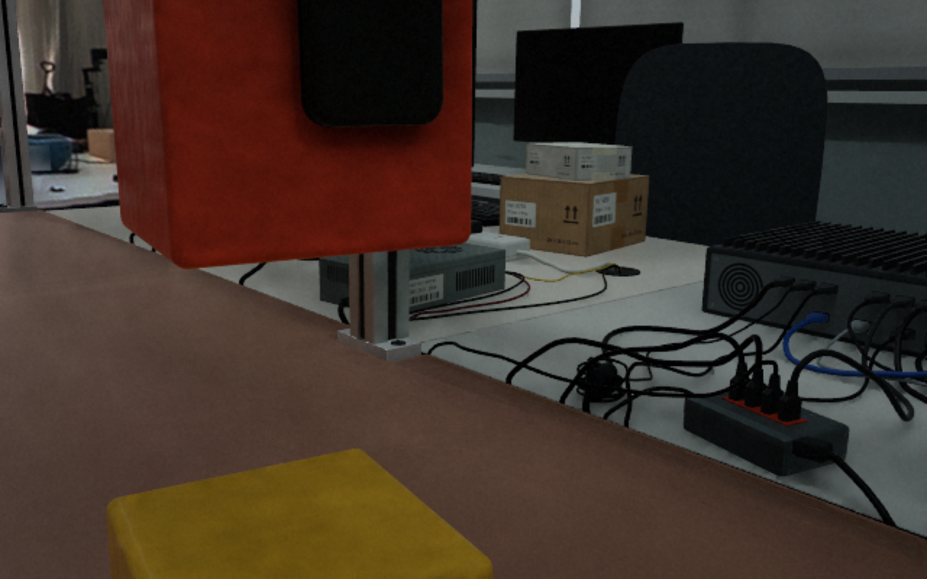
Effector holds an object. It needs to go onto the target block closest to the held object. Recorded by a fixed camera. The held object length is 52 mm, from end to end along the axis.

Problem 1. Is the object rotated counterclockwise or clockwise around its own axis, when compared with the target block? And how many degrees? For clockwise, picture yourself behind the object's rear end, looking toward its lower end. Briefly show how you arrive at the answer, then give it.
Across its lower end, its midline runs from [144, 247] to [410, 227]
Matched to the target block, that would run from [145, 248] to [409, 227]
So it's rolled about 1° clockwise
=> Clockwise, 1°
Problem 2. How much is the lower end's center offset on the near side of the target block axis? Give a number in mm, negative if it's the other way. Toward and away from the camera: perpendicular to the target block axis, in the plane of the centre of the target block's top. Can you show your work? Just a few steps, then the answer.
Lower end at [288, 237], target block at [288, 524]
Gap along the axis ≈ 42.5 mm
Pushed straight on, it lands at [294, 452]
Its miss has a component of 71.1 px to the far side
Scale that way ≈ 2.44 px/mm
Offset = 71.1 / 2.44 = 29.1 mm
=> -29.1
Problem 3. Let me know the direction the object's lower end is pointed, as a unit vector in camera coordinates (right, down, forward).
[0.00, 0.98, 0.21]
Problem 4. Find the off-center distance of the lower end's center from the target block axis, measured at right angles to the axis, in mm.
29.2 mm
